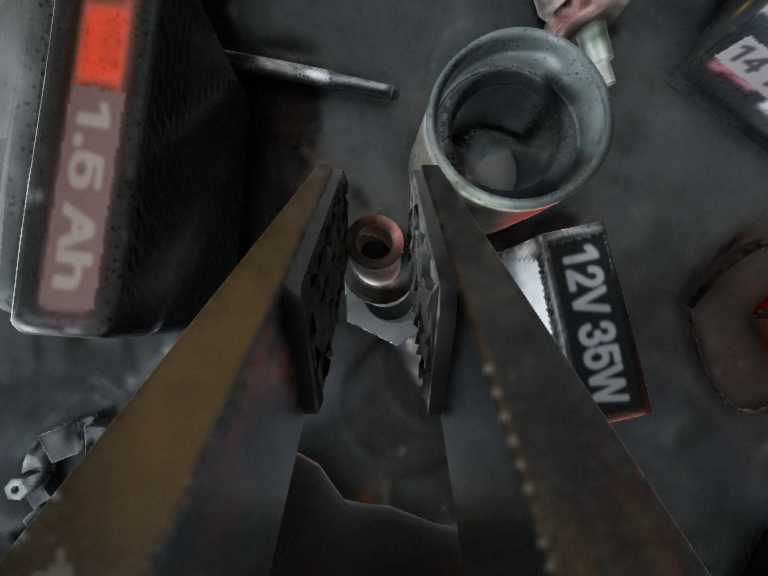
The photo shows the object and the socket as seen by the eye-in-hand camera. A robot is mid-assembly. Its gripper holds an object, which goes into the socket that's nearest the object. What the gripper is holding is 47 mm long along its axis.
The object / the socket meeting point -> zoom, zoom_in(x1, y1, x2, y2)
zoom_in(310, 180, 480, 350)
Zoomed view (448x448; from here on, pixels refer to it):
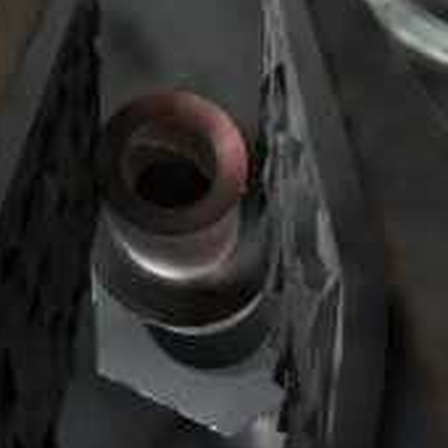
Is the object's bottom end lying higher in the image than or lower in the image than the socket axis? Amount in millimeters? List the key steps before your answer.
Leading end at [195, 259], socket at [221, 290]
Gap along the axis ≈ 8.2 mm
Pushed straight in, it lands at [191, 264]
Its miss has a component of 26.0 px up in the image
Scale that way ≈ 7.22 px/mm
Offset = 26.0 / 7.22 = 3.6 mm
=> 3.6 mm higher
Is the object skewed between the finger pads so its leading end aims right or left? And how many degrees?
3° right
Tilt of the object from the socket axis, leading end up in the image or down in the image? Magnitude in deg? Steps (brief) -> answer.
Leading end at [195, 259]
30 mm back along its center line: [181, 210]
If it were straight, that would be at [214, 237]
The difference has a component of 27.9 px up in the image
At about 10.01 px/mm, that's 27.9 / 10.01 = 2.8 mm
Its back end leans asin(2.8 / 30) = 5° that way, so its leading end points down in the image
=> 5° down
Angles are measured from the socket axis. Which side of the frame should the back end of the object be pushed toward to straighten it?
Right
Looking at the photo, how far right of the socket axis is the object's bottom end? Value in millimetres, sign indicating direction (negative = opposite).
-4.1
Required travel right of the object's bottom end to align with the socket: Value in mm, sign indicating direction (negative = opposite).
4.1
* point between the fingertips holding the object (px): [180, 90]
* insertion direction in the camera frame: [-0.06, 0.05, 1.00]
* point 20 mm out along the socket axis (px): [236, 283]
